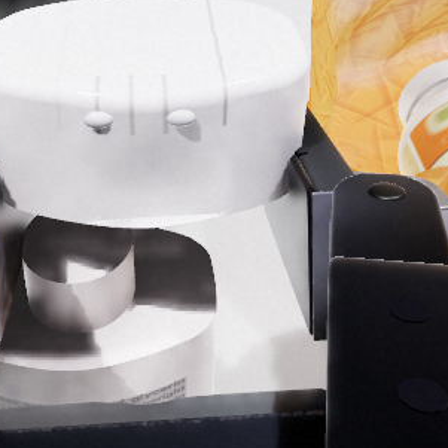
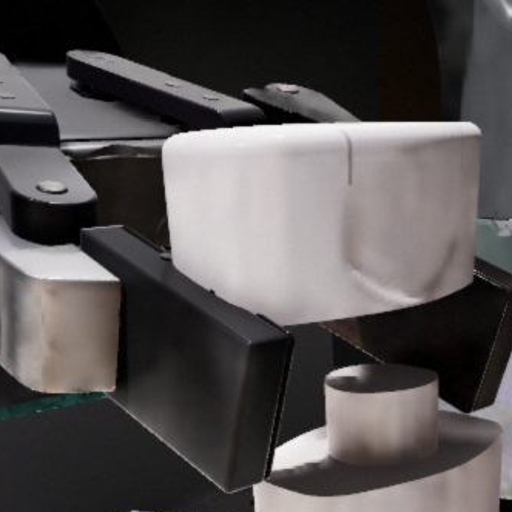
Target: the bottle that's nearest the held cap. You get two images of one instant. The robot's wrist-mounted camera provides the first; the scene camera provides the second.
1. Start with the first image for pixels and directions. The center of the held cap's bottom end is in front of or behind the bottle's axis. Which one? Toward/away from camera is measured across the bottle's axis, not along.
Behind
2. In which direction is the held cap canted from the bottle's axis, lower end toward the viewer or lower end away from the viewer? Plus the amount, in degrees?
3 degrees toward
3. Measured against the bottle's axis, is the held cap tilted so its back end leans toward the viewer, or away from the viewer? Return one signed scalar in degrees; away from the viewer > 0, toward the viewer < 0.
3
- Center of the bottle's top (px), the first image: (76, 238)
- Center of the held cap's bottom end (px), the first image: (146, 157)
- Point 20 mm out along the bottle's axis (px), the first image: (66, 141)
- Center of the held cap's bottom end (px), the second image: (332, 292)
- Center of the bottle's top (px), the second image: (381, 376)
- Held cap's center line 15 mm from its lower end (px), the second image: (330, 178)
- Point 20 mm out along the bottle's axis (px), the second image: (378, 244)
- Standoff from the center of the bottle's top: 0.0147 m
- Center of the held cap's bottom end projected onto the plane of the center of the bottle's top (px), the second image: (336, 394)
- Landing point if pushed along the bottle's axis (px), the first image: (149, 226)
